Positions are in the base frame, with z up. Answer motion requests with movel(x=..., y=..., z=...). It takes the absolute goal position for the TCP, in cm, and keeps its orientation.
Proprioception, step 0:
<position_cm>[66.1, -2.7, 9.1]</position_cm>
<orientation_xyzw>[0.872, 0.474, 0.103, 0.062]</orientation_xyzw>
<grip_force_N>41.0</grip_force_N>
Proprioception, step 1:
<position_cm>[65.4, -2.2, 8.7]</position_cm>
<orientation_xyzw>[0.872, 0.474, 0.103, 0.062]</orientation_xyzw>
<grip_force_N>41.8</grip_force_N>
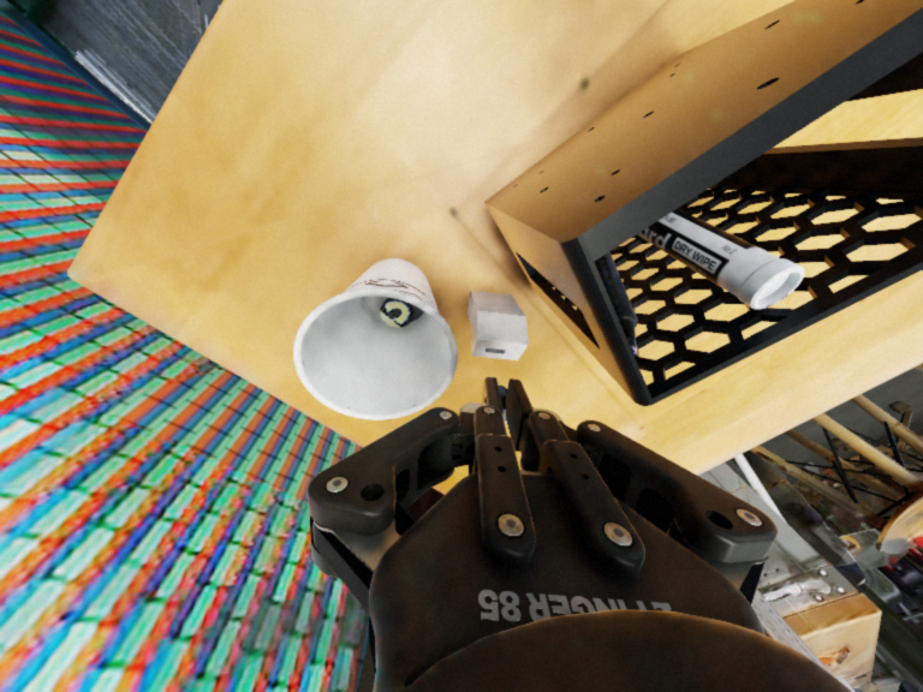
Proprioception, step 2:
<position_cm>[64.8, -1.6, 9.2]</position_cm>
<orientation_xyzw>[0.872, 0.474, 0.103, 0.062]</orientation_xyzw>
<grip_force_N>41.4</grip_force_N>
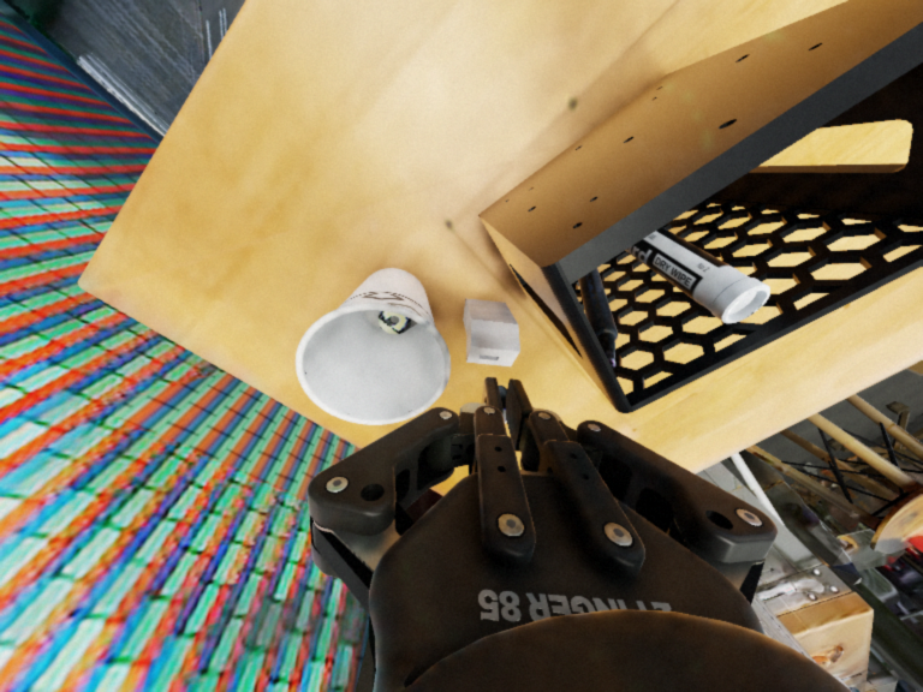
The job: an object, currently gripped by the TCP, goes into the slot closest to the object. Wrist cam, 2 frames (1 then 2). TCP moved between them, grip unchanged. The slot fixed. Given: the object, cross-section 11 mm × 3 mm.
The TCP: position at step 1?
[65.4, -2.2, 8.7]
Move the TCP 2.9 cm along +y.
movel(x=64.8, y=1.3, z=9.2)
